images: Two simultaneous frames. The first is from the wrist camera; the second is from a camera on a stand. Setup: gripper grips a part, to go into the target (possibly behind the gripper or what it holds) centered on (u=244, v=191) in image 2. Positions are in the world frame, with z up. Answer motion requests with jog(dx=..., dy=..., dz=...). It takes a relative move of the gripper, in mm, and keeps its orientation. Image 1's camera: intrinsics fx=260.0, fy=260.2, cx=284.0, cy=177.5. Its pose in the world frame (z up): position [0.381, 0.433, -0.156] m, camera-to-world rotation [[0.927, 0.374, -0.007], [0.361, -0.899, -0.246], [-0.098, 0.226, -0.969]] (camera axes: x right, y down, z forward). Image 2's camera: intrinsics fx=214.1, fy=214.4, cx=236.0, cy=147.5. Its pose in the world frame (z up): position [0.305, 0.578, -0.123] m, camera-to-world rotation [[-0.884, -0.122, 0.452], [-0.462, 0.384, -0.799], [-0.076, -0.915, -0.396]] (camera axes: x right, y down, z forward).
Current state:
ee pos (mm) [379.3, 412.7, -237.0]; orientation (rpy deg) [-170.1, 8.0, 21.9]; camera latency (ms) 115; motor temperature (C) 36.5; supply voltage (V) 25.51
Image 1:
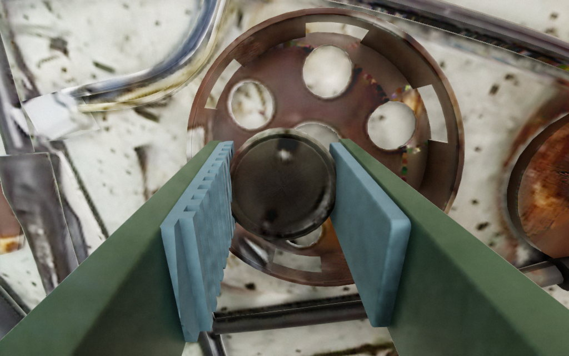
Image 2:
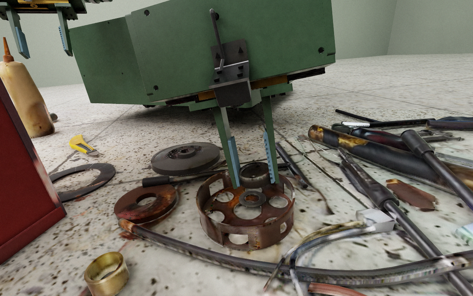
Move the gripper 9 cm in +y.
jog(dx=0.0, dy=90.0, dz=0.0)
